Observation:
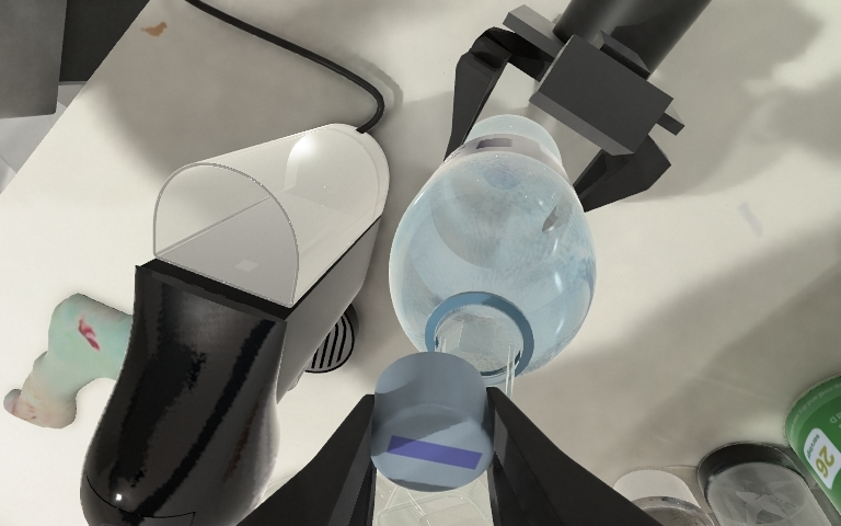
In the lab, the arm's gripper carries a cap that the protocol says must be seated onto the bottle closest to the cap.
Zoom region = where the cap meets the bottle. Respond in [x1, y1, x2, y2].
[290, 296, 520, 526]
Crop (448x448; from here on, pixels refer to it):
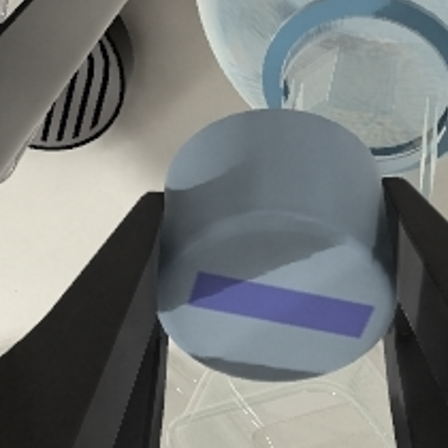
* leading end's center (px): x=273, y=195
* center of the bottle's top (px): x=353, y=167
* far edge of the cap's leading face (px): x=258, y=272
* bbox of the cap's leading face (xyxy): [164, 108, 383, 272]
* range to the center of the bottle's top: 11.9 cm
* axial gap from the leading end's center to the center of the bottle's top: 7.0 mm
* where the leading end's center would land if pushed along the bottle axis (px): x=283, y=161
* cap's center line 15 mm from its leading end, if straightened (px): x=249, y=283
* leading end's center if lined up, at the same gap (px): x=348, y=202
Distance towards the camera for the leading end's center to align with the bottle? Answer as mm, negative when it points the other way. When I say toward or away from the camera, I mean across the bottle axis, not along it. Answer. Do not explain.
1.8
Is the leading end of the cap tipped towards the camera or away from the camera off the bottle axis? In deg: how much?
towards, 2 degrees
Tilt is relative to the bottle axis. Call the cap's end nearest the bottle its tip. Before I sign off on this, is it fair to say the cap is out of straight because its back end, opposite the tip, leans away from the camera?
Yes
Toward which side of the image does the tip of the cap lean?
Left
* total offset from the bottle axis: 9.7 mm
